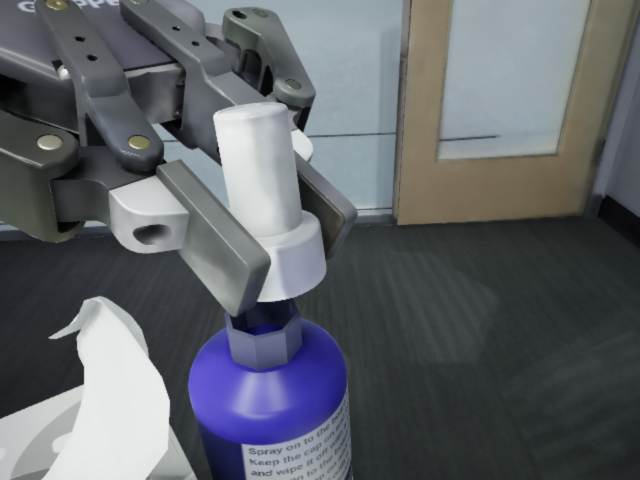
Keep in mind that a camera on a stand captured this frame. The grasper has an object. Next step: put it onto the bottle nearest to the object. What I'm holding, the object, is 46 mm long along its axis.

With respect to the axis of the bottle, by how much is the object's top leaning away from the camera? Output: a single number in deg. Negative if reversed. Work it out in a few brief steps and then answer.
Leading end at [276, 274]
30 mm back along its center line: [260, 173]
If it were straight, that would be at [268, 175]
The difference has a component of 2.6 px further from the camera
At about 1.38 px/mm, that's 2.6 / 1.38 = 1.9 mm
Its top leans asin(1.9 / 30) = 4° that way, so its leading end points nearer to the camera
Answer: 4

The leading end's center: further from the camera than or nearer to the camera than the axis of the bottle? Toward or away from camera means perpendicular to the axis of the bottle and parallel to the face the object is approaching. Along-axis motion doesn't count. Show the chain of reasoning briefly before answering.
Leading end at [276, 274], bottle at [262, 313]
Gap along the axis ≈ 14.1 mm
Pushed straight on, it lands at [280, 313]
Its miss has a component of 2.4 px nearer to the camera
Scale that way ≈ 2.05 px/mm
Offset = 2.4 / 2.05 = 1.2 mm
Answer: Nearer
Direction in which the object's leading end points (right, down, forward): [0.10, 0.90, 0.43]
